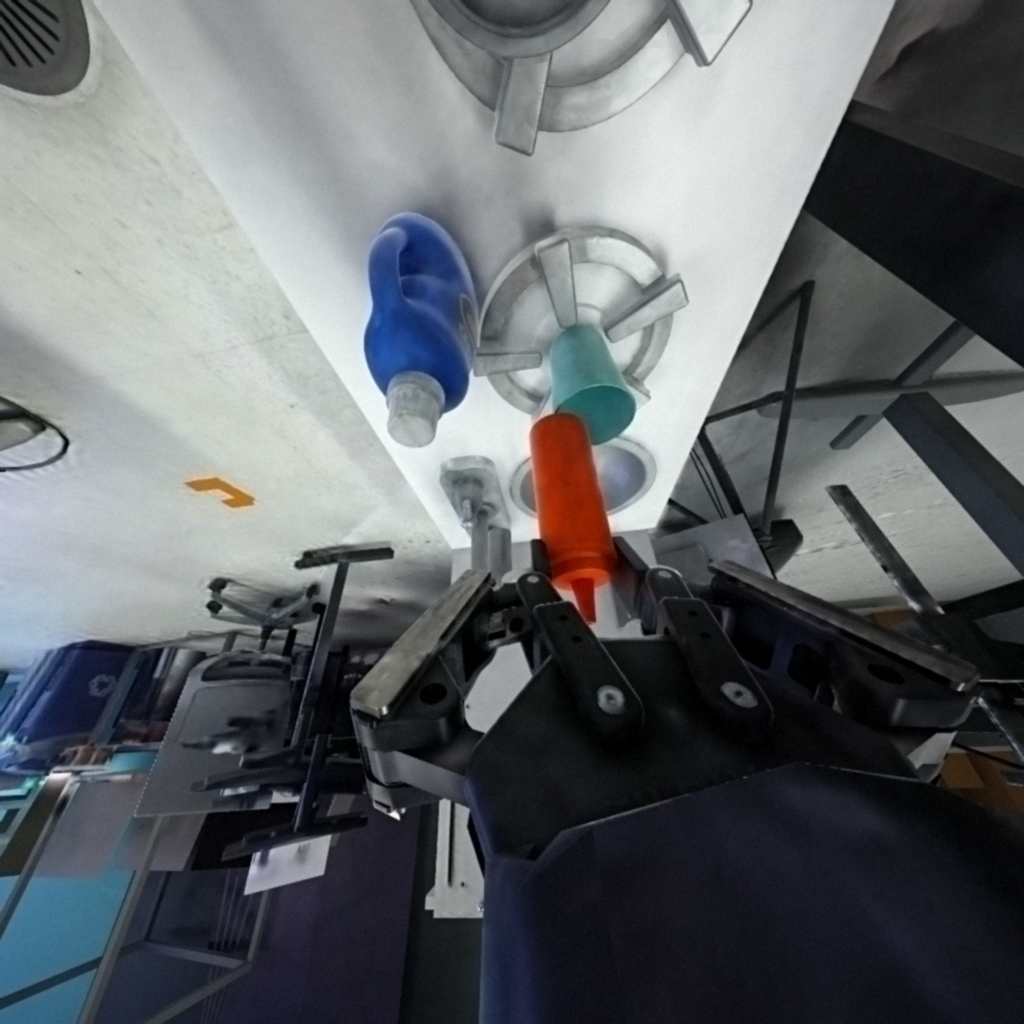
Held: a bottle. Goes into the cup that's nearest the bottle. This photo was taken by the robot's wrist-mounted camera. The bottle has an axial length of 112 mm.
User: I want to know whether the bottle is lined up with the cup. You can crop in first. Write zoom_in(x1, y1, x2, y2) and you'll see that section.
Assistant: zoom_in(270, 300, 660, 690)
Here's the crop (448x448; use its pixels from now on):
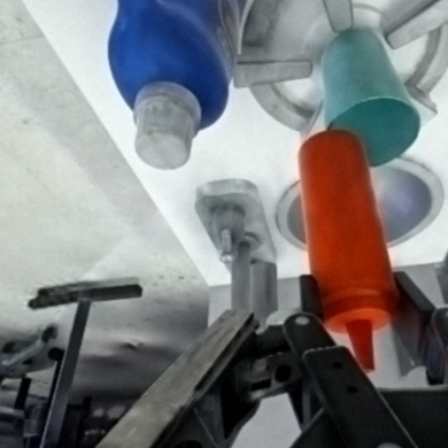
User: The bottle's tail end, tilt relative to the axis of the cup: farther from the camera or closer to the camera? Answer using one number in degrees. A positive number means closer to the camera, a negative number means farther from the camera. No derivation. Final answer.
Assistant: 1
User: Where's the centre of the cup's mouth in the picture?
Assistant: [371, 136]
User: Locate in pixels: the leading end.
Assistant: [330, 154]
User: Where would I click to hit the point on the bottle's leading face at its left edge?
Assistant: [298, 162]
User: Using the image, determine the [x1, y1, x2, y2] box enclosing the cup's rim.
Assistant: [326, 98, 418, 166]
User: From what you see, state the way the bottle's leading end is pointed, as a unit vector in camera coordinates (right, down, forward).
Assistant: [-0.05, -0.84, 0.54]
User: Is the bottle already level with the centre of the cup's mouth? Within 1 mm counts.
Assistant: no
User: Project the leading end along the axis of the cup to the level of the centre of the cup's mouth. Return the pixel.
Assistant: [329, 147]
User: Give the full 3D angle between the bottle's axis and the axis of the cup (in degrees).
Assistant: 1°
